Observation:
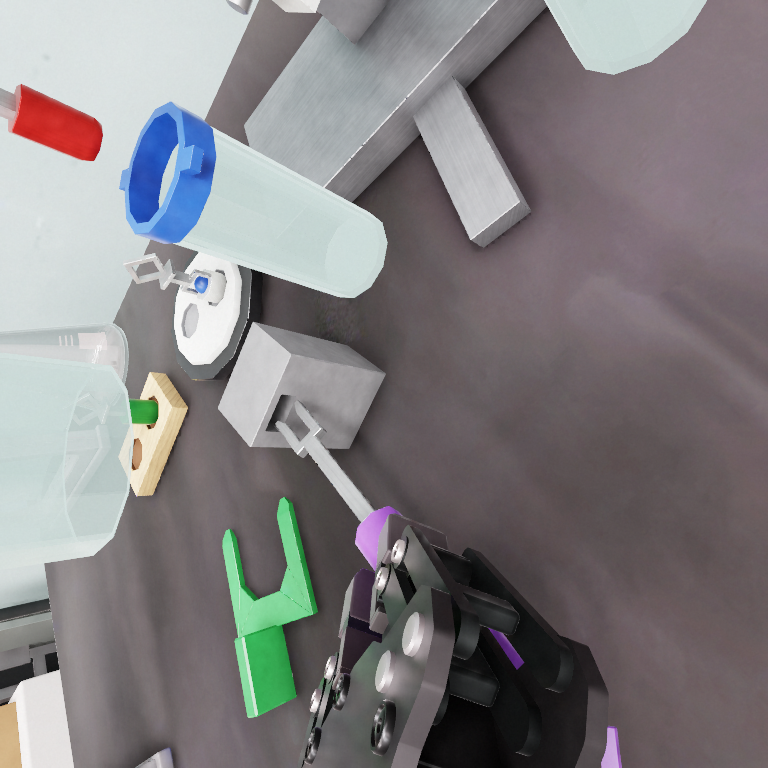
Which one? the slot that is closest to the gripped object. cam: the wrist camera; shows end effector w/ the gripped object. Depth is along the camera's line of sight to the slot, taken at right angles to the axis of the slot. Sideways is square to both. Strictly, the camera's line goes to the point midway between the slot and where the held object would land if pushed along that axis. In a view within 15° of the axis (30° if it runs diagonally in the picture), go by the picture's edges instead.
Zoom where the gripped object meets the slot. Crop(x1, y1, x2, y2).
crop(270, 350, 400, 480)
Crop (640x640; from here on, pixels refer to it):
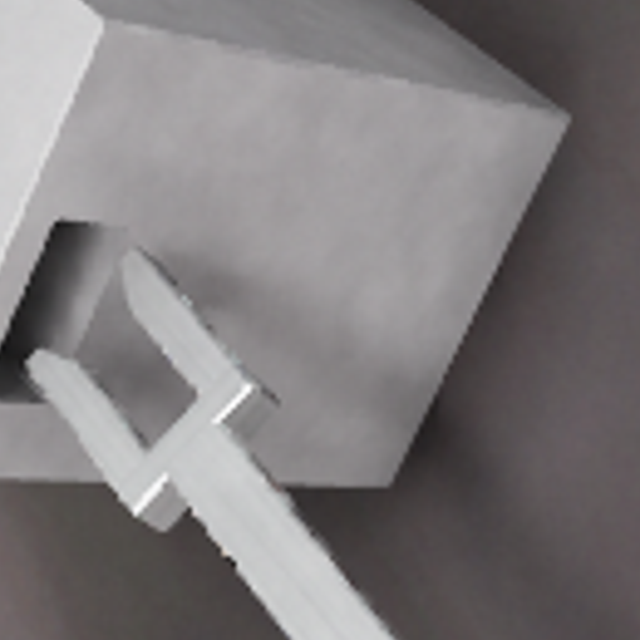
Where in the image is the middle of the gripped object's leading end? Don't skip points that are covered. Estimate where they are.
(93, 313)
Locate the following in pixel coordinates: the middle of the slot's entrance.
(53, 313)
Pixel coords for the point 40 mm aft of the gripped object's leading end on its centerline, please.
(315, 596)
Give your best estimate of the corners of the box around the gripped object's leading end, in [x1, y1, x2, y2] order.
[22, 242, 163, 383]
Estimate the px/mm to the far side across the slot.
8.1
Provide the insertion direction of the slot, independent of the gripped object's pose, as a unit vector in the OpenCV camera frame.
[-0.63, -0.48, 0.61]
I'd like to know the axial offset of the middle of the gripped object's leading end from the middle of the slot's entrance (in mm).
3.2 mm
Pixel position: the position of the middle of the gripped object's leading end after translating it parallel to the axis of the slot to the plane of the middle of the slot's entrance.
(74, 294)
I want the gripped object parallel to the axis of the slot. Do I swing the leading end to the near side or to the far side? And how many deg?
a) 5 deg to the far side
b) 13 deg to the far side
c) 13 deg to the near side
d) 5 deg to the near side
d
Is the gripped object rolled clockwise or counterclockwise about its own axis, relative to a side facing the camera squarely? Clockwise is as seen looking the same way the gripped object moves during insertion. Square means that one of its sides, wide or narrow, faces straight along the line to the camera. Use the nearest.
counterclockwise
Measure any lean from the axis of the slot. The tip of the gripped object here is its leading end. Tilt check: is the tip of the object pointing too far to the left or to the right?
right
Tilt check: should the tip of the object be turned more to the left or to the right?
left
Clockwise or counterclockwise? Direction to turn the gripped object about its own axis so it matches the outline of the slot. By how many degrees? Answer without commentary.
counterclockwise, 22 deg
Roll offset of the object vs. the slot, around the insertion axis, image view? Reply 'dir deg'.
cw 22
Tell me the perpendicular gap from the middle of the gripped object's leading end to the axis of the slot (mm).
2.4 mm
